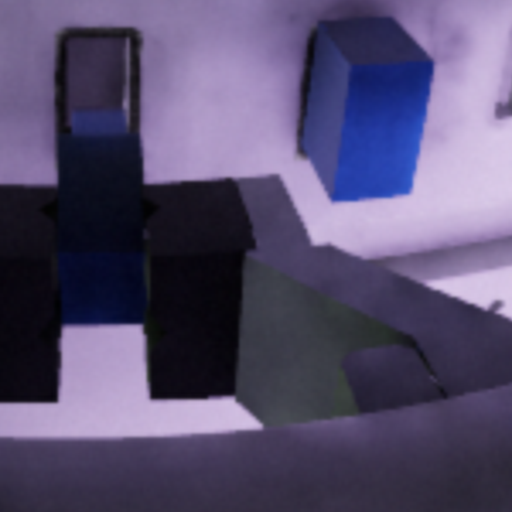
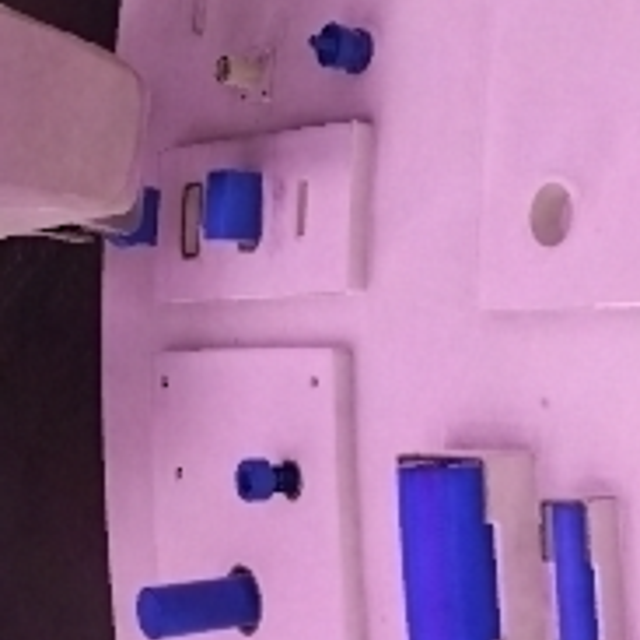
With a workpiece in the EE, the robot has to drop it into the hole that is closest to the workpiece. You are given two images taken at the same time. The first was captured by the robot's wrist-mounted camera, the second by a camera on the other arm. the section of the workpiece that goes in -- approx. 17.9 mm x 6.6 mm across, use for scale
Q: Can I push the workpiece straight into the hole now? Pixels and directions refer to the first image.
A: Not yet. Tilt the workpiece's back end 4° away from the viewer, pivoting on its leading end. Roll it 3° clockwise, as seen from its back end. Then slide it straight in.
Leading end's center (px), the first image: [101, 168]
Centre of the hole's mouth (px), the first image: [97, 103]
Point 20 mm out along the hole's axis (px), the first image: [103, 180]
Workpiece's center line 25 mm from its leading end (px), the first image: [105, 286]
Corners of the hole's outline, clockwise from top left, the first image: [65, 38], [131, 37], [127, 162], [66, 163]
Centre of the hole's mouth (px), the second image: [191, 220]
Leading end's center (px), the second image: [153, 218]
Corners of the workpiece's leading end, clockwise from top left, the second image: [151, 191], [160, 189], [156, 246], [147, 248]
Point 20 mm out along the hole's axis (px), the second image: [146, 216]
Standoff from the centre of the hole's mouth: 16.5 mm
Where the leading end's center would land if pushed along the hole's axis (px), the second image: [190, 222]
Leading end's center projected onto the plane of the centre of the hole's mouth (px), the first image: [96, 106]

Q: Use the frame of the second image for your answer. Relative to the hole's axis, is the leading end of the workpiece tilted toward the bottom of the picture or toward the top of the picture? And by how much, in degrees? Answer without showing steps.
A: Down, 4°

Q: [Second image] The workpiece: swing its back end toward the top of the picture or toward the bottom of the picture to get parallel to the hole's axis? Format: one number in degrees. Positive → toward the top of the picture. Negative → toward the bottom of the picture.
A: -4
